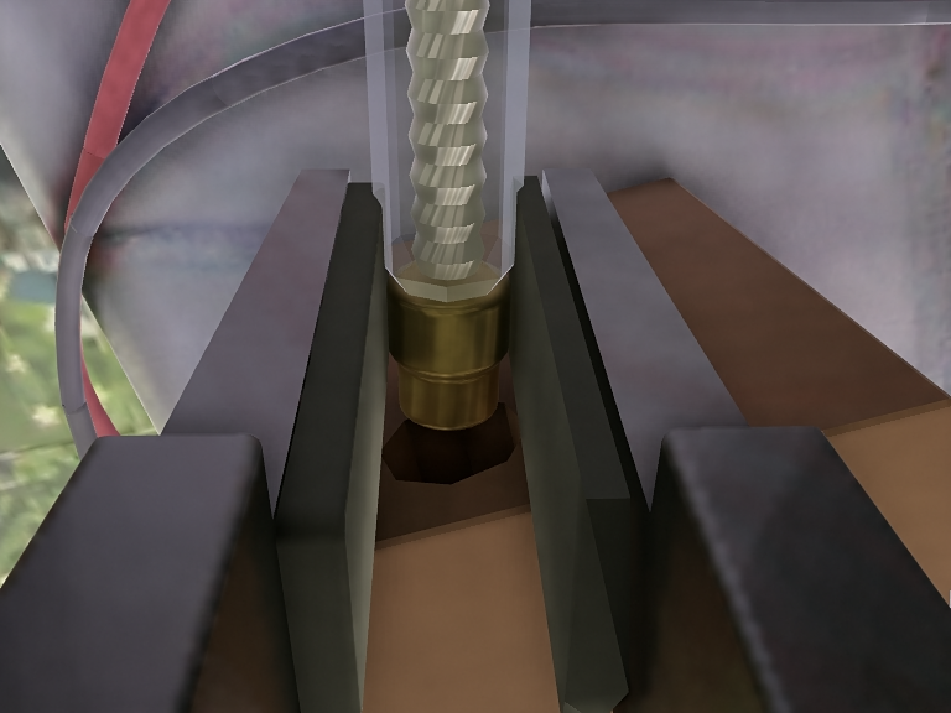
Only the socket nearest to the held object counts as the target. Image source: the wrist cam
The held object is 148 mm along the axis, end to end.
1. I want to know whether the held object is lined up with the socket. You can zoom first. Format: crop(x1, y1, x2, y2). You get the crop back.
crop(130, 80, 720, 670)
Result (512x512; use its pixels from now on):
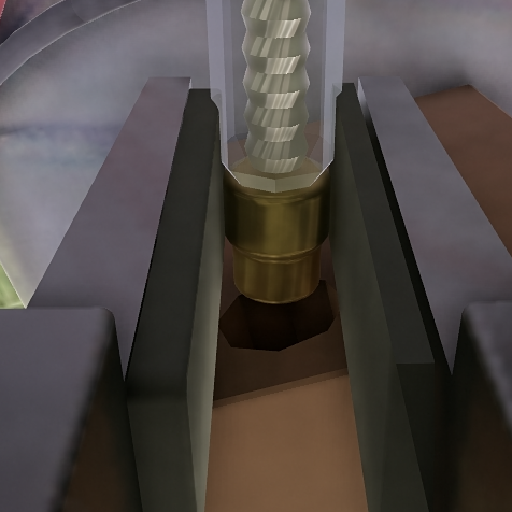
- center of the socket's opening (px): (280,312)
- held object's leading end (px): (277,285)
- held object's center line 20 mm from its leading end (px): (276,108)
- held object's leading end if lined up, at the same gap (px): (277,302)
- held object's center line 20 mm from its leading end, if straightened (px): (231,109)

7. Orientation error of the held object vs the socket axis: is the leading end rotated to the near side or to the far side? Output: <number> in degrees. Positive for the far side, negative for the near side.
5

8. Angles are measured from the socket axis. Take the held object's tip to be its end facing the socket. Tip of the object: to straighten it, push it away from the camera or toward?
Toward

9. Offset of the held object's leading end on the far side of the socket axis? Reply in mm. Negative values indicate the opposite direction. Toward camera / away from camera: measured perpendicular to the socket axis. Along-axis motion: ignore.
3.4

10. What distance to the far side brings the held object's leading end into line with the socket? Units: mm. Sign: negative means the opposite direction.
-3.4

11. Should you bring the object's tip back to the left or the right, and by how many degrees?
The right, 12°

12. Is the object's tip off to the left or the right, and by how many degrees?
The left, 12°
